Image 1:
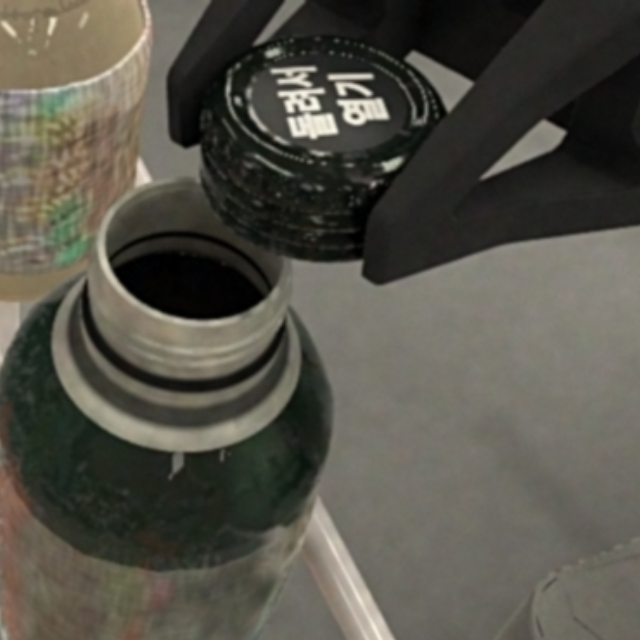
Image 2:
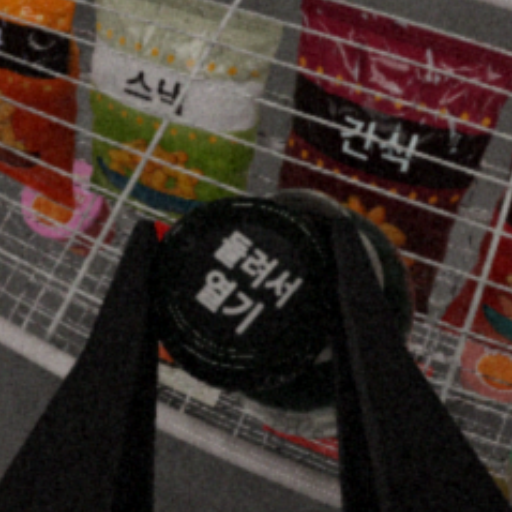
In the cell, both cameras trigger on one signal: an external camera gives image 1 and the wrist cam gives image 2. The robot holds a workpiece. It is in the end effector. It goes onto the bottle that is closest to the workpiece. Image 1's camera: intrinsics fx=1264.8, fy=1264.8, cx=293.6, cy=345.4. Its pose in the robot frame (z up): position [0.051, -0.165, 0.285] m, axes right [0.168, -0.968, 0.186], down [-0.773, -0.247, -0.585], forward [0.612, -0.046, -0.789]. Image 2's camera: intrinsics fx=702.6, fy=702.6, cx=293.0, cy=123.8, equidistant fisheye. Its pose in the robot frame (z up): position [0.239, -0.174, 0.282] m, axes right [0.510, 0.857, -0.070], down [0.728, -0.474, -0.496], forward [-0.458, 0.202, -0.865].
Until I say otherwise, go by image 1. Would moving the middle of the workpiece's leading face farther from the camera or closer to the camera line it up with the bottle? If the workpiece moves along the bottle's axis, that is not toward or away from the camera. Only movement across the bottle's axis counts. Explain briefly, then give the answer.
Image 1: lower end at (317, 181), bottle at (195, 247)
Image 2: lower end at (243, 304), bottle at (292, 248)
Let g be the gap along the axis, d the offset away from image 1's camera, and s the offset to the right in image 1
s ≈ 16.5 mm
In image 1 it looks 14.1 mm out along the axis: 0.66 g + 0.75 d - 0.05 s = 14.1
In image 2 it looks -9.3 mm out along the axis: 0.34 g - 0.88 d - 0.32 s = -9.3
Solving: g = 12.1 mm, d = 9.2 mm
Answer: closer

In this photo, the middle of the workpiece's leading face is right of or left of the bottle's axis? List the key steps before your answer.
Lower end at (317, 181), bottle at (195, 247)
Gap along the axis ≈ 12.2 mm
Pushed straight on, it lands at (303, 231)
Its miss has a component of 100.3 px right
Scale that way ≈ 6.08 px/mm
Offset = 100.3 / 6.08 = 16.5 mm
Answer: right

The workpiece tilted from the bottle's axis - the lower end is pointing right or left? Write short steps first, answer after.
Lower end at (317, 181)
10 mm back along its center line: (324, 132)
If it were straight, that would be at (330, 137)
The difference has a component of 6.9 px left
At about 6.51 px/mm, that's 6.9 / 6.51 = 1.1 mm
Its upper end leans asin(1.1 / 10) = 6° that way, so its lower end points right
Answer: right

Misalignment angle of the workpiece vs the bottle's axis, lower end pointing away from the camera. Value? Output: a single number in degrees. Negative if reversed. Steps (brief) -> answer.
Lower end at (317, 181)
10 mm back along its center line: (324, 132)
If it were straight, that would be at (330, 137)
The difference has a component of 3.2 px farther from the camera
At about 4.48 px/mm, that's 3.2 / 4.48 = 0.7 mm
Its upper end leans asin(0.7 / 10) = 4° that way, so its lower end points closer to the camera
Answer: -4

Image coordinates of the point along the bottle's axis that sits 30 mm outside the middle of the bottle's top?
(222, 112)

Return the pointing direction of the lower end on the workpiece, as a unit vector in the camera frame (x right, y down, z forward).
[-0.09, 0.66, 0.74]

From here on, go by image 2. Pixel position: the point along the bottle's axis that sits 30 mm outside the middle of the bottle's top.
(281, 196)

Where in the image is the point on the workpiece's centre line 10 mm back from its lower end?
(243, 291)

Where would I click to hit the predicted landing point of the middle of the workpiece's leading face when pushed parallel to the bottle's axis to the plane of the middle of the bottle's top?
(251, 318)
